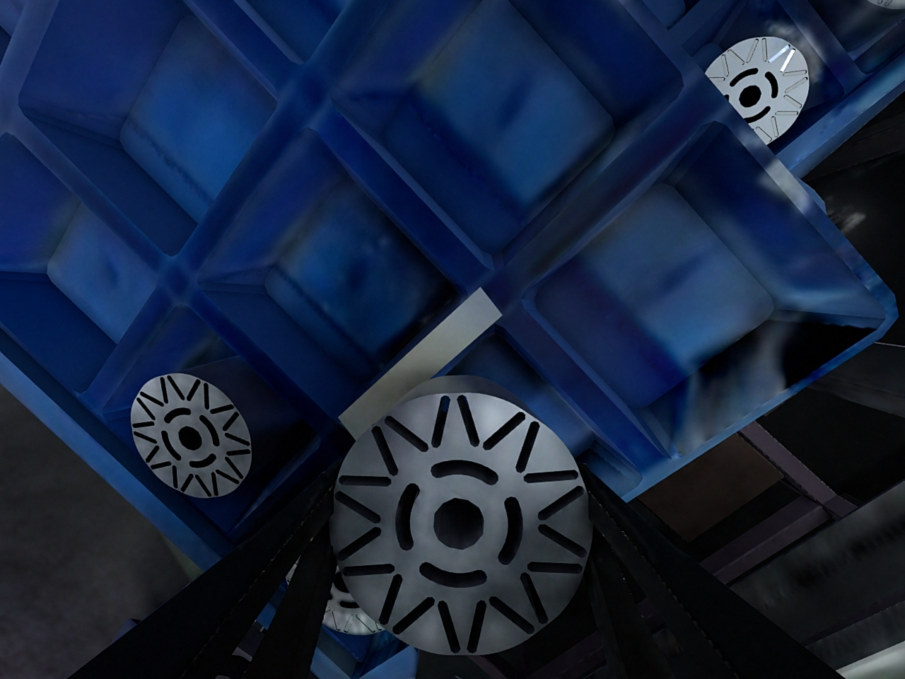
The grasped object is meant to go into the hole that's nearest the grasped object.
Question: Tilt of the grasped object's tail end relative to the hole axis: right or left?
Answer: right
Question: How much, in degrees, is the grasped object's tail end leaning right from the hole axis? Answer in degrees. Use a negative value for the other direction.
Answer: 4.7
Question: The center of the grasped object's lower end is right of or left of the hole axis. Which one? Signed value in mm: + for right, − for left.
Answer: -16.3
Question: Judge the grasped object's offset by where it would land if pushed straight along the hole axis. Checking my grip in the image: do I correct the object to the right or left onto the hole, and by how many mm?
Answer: Right, 16.3 mm
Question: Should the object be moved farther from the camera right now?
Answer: Yes
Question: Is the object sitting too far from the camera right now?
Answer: No
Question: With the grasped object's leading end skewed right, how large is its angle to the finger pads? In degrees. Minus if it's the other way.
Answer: 0.9
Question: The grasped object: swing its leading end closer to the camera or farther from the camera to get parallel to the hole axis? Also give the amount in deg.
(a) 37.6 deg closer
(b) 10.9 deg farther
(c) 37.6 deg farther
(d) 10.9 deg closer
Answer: d
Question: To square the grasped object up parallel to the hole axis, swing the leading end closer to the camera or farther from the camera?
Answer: closer
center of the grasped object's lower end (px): (459, 461)
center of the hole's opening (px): (494, 461)
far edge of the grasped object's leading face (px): (456, 548)
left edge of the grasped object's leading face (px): (373, 455)
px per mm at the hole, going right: 2.0
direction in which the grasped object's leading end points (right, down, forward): [0.03, 0.00, 1.00]
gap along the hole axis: 22.8 mm
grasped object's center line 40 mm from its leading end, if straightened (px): (446, 545)
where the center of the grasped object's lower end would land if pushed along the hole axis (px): (464, 434)
